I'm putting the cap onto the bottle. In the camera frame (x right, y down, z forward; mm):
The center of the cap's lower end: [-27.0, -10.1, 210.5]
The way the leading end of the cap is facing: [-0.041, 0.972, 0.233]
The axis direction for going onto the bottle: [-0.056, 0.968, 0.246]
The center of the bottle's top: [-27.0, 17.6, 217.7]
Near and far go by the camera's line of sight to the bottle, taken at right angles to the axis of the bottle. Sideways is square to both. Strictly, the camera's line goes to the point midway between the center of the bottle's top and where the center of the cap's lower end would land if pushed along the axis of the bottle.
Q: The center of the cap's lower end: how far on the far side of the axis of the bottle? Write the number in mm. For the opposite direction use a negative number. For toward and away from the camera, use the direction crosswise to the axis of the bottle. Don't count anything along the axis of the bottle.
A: 0.0
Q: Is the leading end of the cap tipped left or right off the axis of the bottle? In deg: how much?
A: Right, 1°
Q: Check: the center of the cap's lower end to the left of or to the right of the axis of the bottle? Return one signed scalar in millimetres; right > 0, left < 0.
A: -1.6
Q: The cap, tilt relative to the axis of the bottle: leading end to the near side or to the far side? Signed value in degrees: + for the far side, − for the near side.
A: -1
